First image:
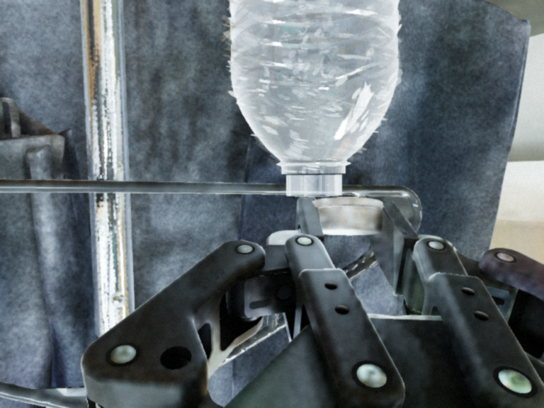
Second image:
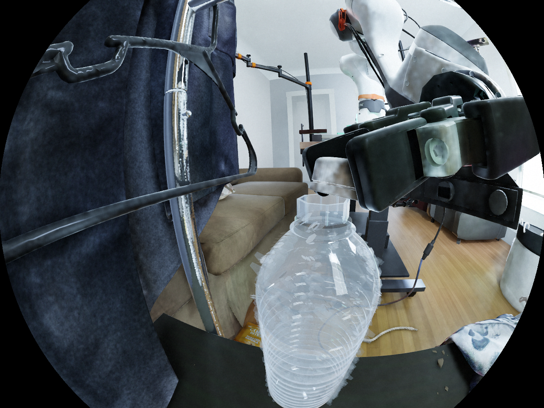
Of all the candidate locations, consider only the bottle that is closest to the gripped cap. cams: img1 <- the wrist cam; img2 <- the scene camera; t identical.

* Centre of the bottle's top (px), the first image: (313, 195)
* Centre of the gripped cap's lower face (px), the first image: (345, 202)
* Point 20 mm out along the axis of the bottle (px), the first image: (313, 244)
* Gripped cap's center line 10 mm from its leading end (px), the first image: (346, 227)
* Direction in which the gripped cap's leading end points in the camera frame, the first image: [0.02, -0.99, 0.15]
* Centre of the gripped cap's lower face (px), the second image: (346, 196)
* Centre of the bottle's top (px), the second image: (323, 198)
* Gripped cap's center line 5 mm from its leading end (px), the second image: (349, 183)
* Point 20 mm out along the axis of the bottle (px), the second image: (323, 151)
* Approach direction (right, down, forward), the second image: [0.04, 0.97, 0.24]
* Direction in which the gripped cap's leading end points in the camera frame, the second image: [-0.17, 0.97, 0.15]
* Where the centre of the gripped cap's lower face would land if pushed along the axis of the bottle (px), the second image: (346, 204)
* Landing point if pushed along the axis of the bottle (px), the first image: (345, 195)
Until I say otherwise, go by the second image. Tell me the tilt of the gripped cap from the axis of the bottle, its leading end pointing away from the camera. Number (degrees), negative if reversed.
-8.9
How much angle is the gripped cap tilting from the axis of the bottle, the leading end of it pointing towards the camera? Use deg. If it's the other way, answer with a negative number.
8.9
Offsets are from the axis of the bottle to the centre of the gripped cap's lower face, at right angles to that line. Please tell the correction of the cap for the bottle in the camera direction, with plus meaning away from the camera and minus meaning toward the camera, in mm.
+9.2 mm
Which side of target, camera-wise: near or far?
Near.
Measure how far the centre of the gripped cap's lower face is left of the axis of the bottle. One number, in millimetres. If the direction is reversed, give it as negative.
-9.1
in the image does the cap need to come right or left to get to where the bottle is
left
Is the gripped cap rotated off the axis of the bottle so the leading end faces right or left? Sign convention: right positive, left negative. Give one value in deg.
-9.7
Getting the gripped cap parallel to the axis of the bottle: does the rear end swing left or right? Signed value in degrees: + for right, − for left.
-9.7
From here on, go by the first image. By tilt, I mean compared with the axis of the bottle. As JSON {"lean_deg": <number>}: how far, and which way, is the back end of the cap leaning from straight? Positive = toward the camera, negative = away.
{"lean_deg": 13.1}
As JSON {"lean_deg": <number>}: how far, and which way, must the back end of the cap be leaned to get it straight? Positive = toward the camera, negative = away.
{"lean_deg": -13.1}
